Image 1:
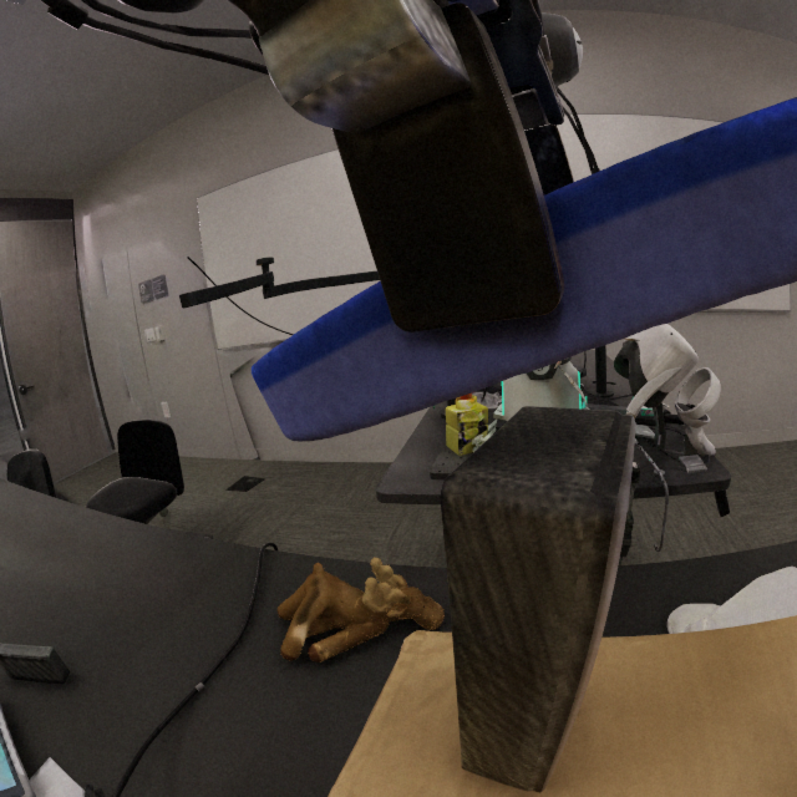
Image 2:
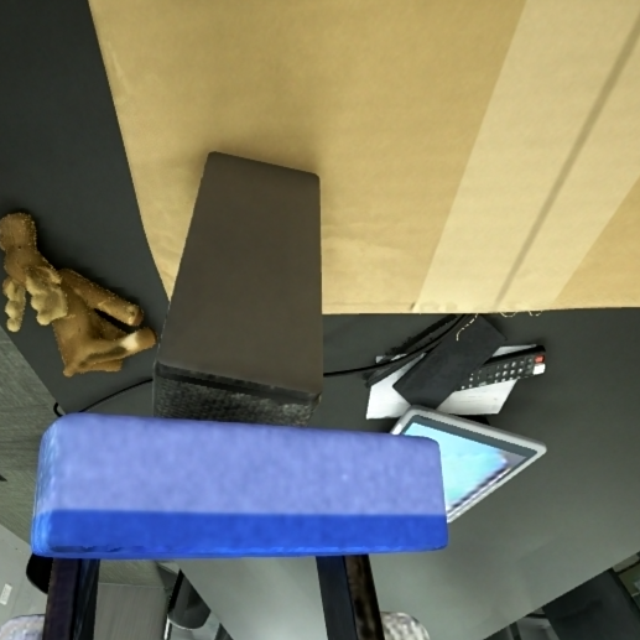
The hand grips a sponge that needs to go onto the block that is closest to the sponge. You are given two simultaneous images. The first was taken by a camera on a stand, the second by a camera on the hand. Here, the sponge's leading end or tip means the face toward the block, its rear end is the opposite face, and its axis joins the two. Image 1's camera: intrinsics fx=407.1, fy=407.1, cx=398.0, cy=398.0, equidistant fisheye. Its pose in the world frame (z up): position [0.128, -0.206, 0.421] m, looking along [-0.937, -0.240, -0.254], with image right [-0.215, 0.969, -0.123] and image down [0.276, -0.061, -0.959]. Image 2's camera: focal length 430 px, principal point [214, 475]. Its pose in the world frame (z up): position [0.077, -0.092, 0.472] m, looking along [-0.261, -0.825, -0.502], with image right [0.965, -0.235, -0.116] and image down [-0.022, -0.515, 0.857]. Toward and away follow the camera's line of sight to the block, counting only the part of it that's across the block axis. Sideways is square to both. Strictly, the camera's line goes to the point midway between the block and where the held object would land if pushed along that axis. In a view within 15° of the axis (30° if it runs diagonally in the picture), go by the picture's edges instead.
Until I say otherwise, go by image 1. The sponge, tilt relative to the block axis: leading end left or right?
Right
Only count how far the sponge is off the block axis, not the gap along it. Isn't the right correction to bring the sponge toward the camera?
Yes
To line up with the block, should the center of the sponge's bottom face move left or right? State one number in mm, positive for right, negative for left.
0.1
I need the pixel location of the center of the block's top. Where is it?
[557, 438]
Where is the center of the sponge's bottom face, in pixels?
[553, 319]
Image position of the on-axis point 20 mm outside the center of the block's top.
[555, 343]
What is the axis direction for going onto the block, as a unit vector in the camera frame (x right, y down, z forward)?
[0.12, 0.96, 0.25]
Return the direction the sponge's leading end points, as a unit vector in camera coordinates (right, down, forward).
[0.45, 0.87, 0.19]
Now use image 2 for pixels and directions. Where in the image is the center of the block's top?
[230, 415]
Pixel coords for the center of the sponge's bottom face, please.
[215, 484]
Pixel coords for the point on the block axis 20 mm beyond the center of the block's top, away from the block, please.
[224, 470]
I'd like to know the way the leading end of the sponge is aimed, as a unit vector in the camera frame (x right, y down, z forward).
[0.00, -0.98, 0.21]
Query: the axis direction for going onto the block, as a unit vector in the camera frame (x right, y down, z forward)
[0.12, -0.86, 0.50]
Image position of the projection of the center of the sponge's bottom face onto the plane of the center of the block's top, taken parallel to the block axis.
[224, 415]
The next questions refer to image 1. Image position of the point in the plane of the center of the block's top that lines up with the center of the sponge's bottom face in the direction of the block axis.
[556, 434]
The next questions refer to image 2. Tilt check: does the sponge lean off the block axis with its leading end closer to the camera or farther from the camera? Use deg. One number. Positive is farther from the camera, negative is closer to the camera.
-18
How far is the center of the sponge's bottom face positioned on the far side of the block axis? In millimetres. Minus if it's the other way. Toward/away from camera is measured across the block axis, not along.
0.4
